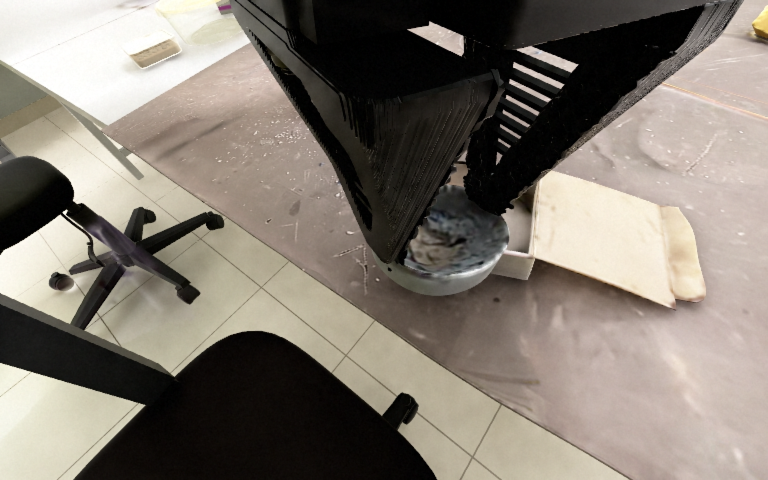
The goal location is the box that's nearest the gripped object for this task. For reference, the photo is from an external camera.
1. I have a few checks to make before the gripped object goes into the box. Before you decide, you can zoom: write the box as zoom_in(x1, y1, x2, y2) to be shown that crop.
zoom_in(230, 80, 600, 450)
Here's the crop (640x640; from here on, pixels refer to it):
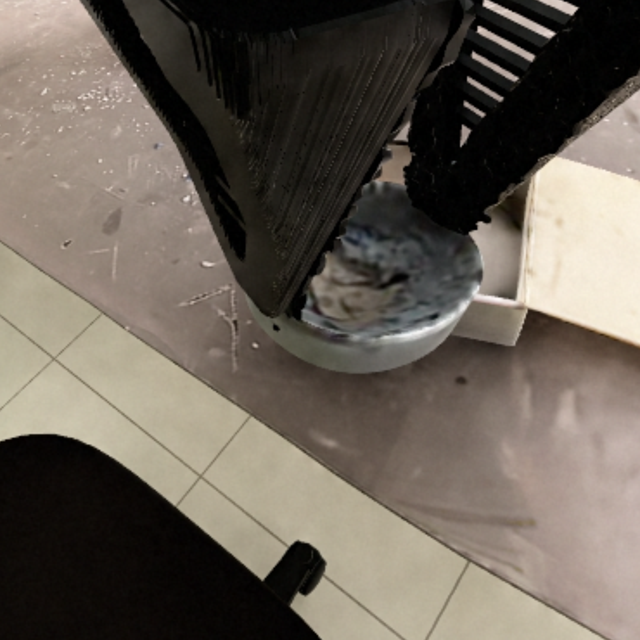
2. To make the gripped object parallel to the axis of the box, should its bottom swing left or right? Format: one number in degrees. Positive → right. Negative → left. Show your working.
Bottom at (351, 291)
10 mm back along its center line: (356, 260)
If it were straight, that would be at (349, 264)
The difference has a component of 6.7 px right
At about 4.63 px/mm, that's 6.7 / 4.63 = 1.4 mm
Its tail end leans asin(1.4 / 10) = 8° that way, so its bottom points left
Final answer: 8
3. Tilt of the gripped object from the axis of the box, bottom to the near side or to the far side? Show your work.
If it were straight, the gripped object would be seen about 36° from end-on
It's seen about 43° from end-on
Its tail end leans 43 - 36 = 7° to the far side, so its bottom points to the near side
Final answer: near side
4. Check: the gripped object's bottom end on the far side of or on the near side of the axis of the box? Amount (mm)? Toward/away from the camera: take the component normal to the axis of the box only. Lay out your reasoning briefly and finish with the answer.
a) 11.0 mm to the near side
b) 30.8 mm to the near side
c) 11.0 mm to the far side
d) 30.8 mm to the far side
Bottom at (351, 291), box at (427, 208)
Gap along the axis ≈ 5.0 mm
Pushed straight in, it lands at (352, 303)
Its miss has a component of 95.2 px to the near side
Scale that way ≈ 3.09 px/mm
Offset = 95.2 / 3.09 = 30.8 mm
Final answer: b
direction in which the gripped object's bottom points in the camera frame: [0.00, 0.69, 0.73]
